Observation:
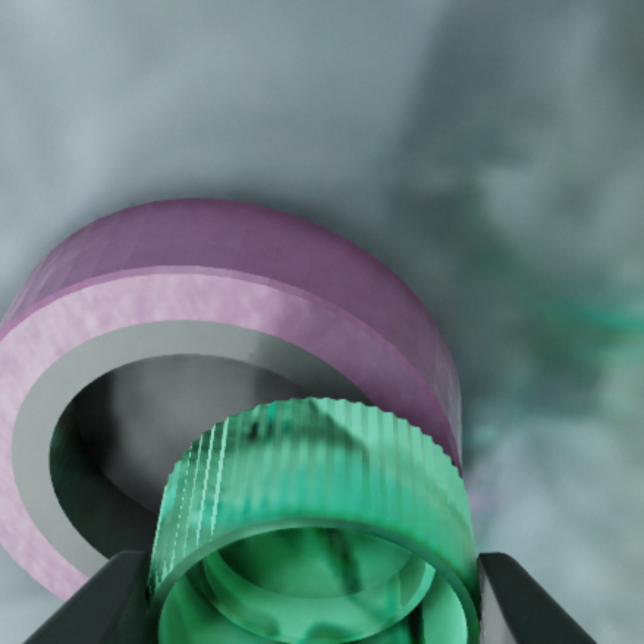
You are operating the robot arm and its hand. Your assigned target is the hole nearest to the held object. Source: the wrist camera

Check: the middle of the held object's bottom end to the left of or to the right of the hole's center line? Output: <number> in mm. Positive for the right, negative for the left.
12

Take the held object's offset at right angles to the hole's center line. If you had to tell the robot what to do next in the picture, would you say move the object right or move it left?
I'd say move it left.

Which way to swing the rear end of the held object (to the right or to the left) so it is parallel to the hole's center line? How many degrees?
5° left

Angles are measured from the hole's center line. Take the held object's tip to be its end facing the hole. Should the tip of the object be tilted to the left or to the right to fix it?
The tip should be tilted to the right.

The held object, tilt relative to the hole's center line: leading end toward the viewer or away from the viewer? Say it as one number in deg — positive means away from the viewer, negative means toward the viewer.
1
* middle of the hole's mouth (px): (208, 484)
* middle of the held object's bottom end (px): (316, 512)
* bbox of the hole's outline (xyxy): [49, 354, 367, 596]
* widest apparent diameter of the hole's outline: 322 px
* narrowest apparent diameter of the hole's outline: 238 px
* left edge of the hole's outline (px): (49, 453)
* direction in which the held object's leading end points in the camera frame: [-0.01, -0.53, 0.85]
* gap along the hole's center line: 3 mm
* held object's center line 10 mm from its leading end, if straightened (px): (305, 584)
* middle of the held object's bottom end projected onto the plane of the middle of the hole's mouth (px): (318, 494)
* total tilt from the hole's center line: 5°
